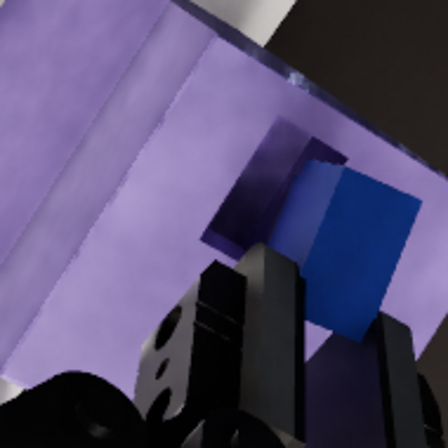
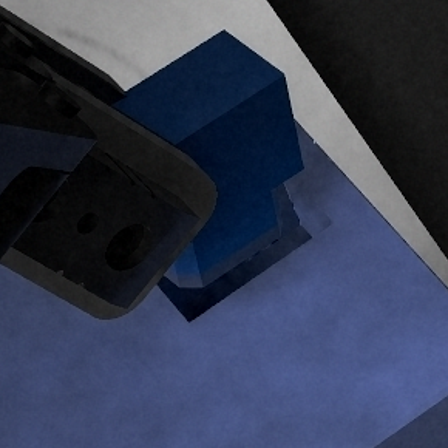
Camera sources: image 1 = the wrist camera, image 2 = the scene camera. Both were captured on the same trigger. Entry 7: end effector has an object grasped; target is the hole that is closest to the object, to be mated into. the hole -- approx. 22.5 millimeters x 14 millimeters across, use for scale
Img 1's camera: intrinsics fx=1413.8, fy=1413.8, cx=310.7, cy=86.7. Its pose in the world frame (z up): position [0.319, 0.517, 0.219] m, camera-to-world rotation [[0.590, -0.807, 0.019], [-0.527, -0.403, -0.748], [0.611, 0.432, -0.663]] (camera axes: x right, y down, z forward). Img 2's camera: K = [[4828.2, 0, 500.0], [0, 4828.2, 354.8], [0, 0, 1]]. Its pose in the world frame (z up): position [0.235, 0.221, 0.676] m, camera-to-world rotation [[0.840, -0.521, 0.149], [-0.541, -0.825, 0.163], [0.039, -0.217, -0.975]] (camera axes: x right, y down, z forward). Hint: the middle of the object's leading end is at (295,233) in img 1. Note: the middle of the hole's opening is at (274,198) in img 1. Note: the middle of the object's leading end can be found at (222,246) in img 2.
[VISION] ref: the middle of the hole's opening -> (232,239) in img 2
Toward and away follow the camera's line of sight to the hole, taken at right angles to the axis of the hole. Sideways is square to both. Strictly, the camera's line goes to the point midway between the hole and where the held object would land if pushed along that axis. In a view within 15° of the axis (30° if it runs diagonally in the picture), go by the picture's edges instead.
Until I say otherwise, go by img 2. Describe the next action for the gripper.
Tilt the object's rear end 7° to the left and 10° nearer to the camera, pivoting on its leading end. Roll it 7° clockwise, as seen from its rear end. Shift the object 1.5 mm to the right and 4.3 mm further from the camera. Then push it straight in.

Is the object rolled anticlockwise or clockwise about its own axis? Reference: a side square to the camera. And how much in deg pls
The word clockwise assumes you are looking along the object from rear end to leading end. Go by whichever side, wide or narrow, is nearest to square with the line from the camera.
Anticlockwise, 29°

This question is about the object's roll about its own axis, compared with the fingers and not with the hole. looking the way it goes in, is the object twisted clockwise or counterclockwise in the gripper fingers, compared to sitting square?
counterclockwise

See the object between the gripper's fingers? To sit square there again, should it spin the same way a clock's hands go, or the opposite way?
It should spin the same way as a clock's hands, by 7°.

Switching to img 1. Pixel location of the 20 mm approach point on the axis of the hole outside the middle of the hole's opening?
(319,241)

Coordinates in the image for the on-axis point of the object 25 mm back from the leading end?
(352,254)

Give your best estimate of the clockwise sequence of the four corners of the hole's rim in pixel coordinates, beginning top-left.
(278,114), (348,158), (271,279), (198,239)

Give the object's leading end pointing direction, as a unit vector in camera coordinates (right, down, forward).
[-0.32, -0.01, 0.95]

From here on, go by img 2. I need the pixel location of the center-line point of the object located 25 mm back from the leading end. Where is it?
(188,99)

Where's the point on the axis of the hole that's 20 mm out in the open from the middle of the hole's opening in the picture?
(194,148)

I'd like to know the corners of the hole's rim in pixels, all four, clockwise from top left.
(130,254), (274,156), (333,223), (189,323)

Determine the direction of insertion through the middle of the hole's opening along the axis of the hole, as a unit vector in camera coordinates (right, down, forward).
[0.19, 0.54, 0.82]

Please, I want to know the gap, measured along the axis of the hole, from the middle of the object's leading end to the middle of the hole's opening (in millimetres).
4.9 mm

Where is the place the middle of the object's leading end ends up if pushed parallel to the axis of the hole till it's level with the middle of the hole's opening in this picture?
(231,268)

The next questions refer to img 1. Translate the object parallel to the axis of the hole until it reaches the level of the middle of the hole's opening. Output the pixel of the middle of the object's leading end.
(284,223)
